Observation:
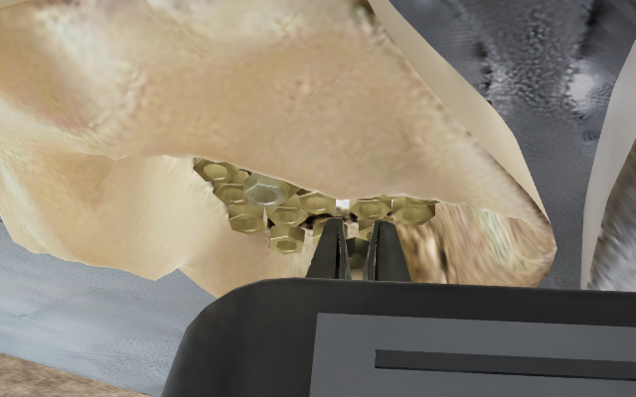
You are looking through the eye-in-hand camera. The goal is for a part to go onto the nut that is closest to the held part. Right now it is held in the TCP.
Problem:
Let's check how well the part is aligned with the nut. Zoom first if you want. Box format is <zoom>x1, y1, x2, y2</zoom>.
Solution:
<zoom>270, 140, 450, 320</zoom>
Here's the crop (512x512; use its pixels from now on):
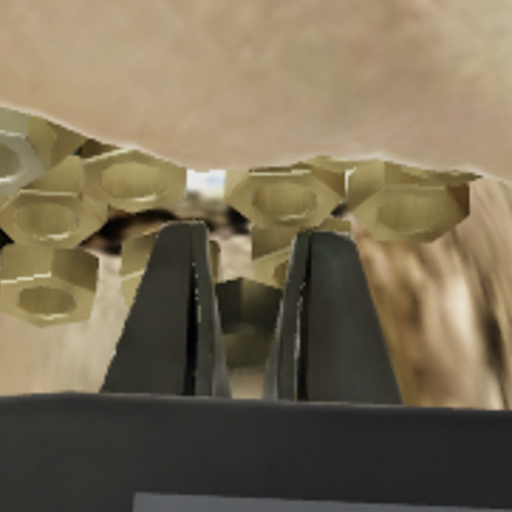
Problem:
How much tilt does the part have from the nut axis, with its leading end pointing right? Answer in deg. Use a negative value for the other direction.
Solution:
0
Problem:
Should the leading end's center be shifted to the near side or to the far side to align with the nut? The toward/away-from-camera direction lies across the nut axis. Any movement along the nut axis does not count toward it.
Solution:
Near side
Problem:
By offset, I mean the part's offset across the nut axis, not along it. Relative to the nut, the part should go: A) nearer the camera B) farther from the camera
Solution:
A
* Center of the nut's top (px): (133, 183)
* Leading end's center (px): (241, 306)
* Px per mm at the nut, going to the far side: 7.4
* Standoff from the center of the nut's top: 9 mm
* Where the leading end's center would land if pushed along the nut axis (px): (244, 206)
